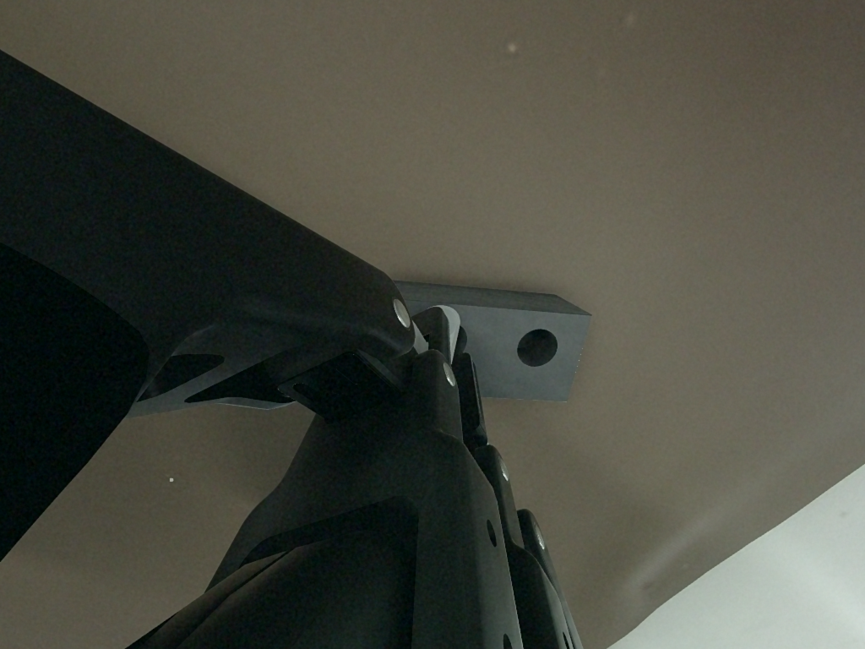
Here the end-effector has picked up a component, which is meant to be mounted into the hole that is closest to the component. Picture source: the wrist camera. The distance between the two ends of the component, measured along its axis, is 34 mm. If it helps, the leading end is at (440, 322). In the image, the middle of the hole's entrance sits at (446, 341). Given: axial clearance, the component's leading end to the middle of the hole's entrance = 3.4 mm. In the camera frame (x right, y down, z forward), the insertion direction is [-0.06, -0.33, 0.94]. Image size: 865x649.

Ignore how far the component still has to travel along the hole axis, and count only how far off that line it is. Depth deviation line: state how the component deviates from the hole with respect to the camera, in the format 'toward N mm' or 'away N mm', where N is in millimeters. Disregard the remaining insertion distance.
toward 10.4 mm

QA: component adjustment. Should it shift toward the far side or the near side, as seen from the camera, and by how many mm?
Far side, 10.4 mm

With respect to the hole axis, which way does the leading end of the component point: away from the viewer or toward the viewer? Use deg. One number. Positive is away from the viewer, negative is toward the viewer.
-6.1

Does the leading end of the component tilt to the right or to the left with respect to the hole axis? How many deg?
Right, 14.6°

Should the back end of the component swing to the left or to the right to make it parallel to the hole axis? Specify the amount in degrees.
Right, 14.6°

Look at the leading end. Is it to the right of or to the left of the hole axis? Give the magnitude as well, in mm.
Left, 0.3 mm
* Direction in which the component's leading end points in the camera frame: [0.16, -0.48, 0.86]
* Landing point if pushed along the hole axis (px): (440, 319)
